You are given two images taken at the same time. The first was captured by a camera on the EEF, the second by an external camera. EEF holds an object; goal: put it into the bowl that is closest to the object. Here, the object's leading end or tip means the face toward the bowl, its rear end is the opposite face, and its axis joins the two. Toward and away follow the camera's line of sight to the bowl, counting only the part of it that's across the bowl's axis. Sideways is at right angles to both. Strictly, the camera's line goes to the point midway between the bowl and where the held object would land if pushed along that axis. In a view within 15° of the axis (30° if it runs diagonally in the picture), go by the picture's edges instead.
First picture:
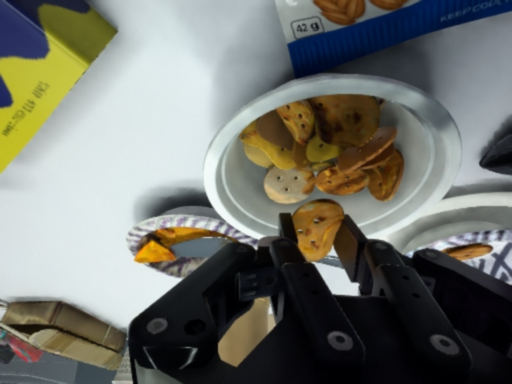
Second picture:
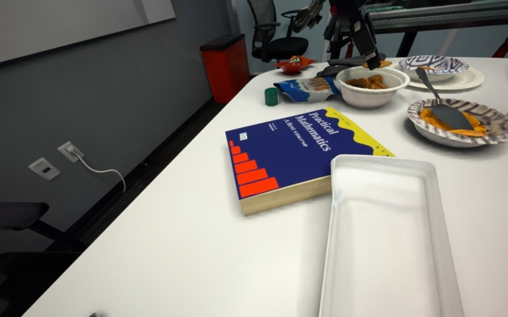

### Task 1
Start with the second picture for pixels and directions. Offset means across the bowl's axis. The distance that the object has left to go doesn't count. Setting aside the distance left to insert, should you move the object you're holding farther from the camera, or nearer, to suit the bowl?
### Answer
Farther
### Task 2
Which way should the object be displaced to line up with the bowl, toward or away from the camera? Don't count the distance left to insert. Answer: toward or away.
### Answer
away
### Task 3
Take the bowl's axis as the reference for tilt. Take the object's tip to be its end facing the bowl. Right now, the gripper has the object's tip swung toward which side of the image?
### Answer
Right
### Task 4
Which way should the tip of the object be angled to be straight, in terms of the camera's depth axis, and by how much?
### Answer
Toward the camera, 6°
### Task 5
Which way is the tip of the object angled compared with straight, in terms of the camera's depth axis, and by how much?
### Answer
Away from the camera, 6°
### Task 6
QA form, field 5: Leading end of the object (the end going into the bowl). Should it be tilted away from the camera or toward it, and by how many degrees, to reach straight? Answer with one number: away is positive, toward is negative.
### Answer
-6°
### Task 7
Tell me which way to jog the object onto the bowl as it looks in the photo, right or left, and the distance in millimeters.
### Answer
Left, 3.2 millimeters
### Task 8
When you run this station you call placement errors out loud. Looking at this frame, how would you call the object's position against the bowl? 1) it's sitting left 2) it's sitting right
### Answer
2
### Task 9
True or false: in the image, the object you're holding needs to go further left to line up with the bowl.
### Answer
True
